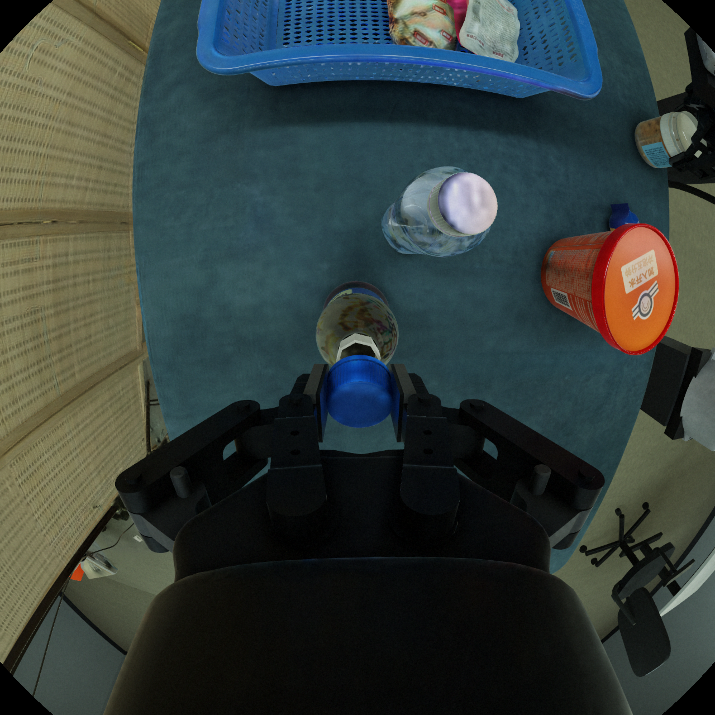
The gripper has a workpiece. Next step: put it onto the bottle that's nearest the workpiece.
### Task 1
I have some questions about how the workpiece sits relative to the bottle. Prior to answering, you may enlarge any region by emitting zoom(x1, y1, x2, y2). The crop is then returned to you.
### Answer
zoom(310, 320, 430, 440)
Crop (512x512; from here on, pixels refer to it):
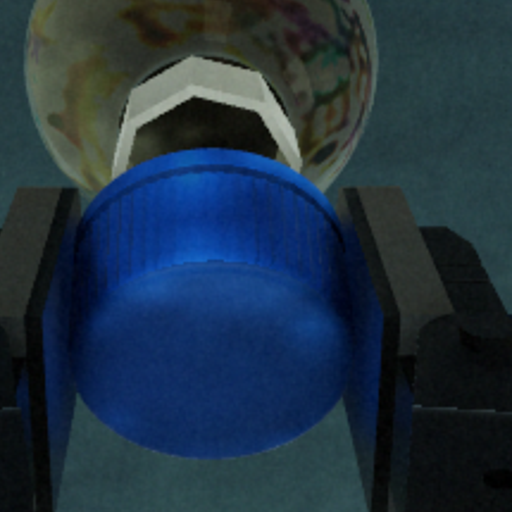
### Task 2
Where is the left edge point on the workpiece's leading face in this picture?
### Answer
x=73, y=262
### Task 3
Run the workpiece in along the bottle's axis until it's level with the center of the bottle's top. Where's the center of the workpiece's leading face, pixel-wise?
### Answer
x=205, y=176
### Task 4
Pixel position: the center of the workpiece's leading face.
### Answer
x=209, y=257
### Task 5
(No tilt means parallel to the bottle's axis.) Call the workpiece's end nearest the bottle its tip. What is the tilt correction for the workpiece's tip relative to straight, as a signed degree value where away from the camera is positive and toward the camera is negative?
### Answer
+17.2°
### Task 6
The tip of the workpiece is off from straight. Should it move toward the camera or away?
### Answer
away
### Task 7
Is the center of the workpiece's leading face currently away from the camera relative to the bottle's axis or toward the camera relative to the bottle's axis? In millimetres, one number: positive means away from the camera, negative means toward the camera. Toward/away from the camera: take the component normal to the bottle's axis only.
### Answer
0
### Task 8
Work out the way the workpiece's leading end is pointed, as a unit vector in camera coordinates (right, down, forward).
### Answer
[-0.02, -0.59, 0.81]
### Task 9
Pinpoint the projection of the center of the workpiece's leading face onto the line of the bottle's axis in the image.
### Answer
x=208, y=259
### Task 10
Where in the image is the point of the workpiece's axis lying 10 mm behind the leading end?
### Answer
x=211, y=318
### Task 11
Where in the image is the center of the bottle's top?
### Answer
x=205, y=177
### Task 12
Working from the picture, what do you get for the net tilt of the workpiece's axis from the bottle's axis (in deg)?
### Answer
17.2°
